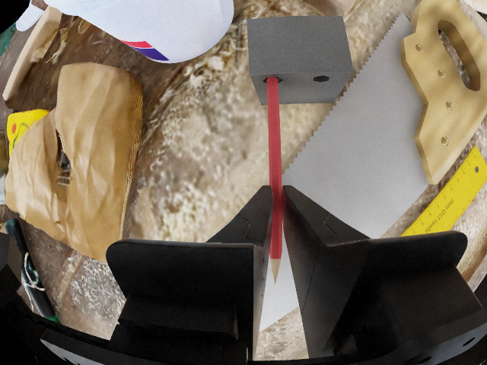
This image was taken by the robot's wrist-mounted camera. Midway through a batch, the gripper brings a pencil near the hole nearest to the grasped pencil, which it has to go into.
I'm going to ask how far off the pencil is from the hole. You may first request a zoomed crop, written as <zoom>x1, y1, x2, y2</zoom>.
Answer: <zoom>240, 40, 340, 140</zoom>
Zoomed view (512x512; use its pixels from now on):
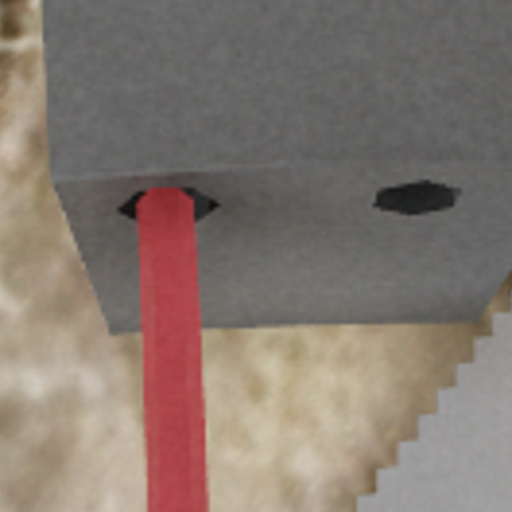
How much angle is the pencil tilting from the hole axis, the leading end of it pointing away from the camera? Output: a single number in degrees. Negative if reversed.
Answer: +11
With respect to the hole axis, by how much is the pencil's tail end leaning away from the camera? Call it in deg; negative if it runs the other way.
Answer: -11
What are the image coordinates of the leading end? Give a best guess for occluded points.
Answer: [165, 201]
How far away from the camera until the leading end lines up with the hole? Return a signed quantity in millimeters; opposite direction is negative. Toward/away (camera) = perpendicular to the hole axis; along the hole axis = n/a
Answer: +3
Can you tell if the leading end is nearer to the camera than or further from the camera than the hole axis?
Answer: Nearer
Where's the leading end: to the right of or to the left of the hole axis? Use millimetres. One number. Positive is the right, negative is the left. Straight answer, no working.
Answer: 0
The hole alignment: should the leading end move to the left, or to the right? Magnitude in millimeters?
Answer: 0 mm
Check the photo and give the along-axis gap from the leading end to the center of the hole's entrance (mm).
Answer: 1
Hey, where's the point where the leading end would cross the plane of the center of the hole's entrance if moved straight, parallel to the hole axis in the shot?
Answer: [164, 196]
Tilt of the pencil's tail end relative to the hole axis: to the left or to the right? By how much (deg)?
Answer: 1° left
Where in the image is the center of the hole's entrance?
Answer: [168, 207]
